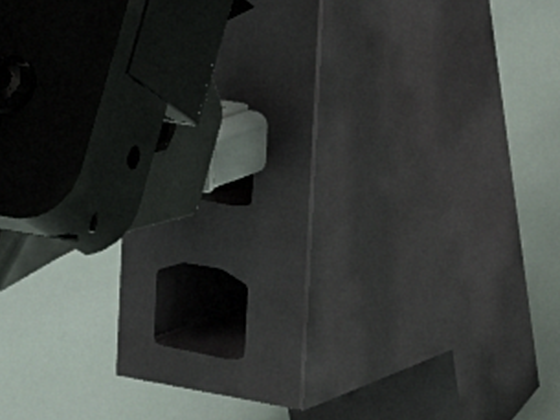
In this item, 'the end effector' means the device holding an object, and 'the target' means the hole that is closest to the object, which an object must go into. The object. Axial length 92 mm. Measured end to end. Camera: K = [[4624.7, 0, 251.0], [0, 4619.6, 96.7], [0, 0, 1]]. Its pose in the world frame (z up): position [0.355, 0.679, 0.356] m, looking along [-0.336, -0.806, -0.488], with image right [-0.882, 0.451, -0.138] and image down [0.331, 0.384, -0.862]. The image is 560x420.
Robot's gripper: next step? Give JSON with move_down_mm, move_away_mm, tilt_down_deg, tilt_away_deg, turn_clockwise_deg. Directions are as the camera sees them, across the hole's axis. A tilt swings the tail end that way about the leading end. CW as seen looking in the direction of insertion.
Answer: {"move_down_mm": 1.9, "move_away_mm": 4.3, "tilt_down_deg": -1, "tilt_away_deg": 0, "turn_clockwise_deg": 0}
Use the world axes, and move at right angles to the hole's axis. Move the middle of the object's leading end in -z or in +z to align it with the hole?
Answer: -z
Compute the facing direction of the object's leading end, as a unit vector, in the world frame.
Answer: [-0.77, -0.53, -0.35]
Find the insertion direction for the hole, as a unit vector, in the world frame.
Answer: [-0.77, -0.52, -0.37]
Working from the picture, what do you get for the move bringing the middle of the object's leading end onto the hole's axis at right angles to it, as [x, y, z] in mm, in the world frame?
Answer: [2.8, -2.0, -3.2]
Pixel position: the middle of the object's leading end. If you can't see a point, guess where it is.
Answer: (229, 134)
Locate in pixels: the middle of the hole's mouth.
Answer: (207, 156)
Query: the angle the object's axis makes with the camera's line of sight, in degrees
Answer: 31
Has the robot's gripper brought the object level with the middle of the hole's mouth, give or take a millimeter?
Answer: yes
